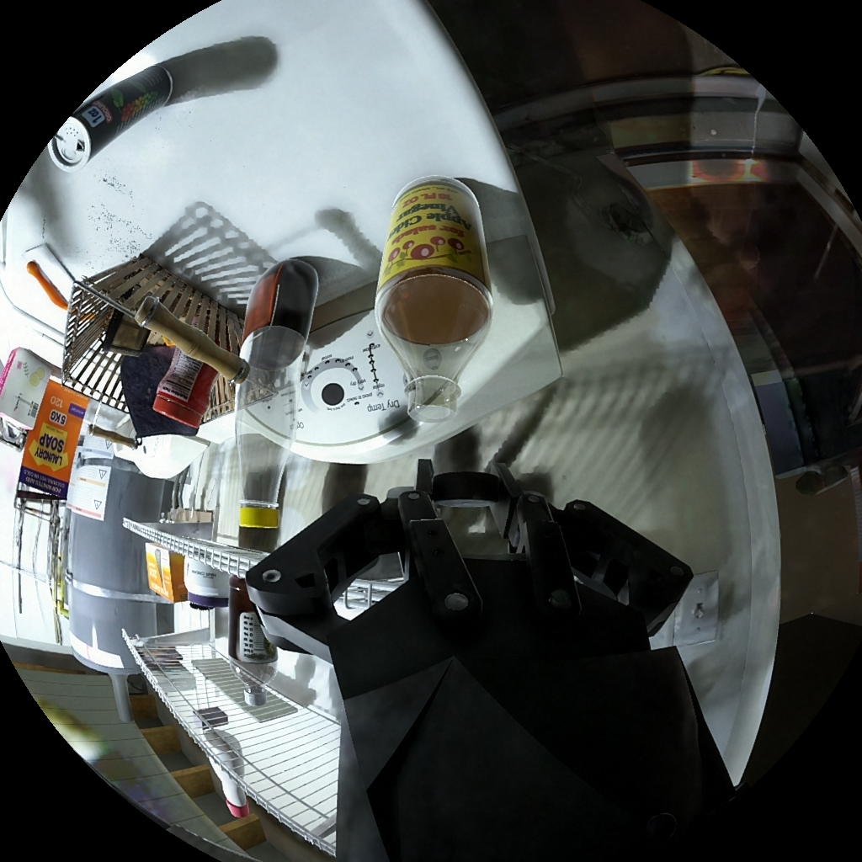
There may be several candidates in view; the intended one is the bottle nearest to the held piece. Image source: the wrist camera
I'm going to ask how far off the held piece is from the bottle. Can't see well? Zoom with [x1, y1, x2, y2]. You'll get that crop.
[360, 350, 540, 530]
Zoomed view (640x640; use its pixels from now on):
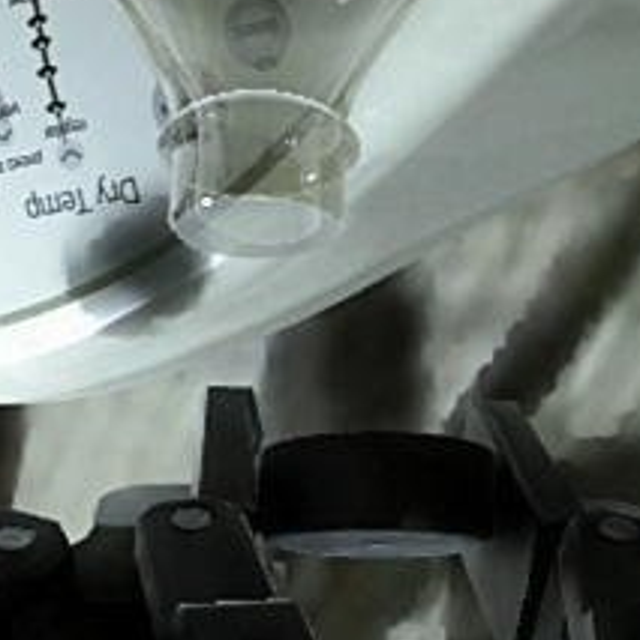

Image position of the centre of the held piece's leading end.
[377, 455]

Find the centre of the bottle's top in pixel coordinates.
[257, 229]

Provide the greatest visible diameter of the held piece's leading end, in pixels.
234

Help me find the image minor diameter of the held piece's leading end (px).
47

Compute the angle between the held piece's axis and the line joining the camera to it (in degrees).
78.4

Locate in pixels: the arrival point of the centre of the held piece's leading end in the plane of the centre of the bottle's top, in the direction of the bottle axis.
[373, 221]

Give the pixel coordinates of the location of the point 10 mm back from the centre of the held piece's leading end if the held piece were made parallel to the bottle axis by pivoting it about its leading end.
[378, 532]

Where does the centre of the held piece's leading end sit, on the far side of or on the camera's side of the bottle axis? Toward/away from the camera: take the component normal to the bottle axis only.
camera's side

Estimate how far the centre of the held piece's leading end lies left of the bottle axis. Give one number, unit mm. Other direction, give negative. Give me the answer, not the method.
-16.1

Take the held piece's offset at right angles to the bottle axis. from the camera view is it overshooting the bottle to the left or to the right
to the right

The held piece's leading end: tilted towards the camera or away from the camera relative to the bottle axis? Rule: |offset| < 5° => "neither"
neither
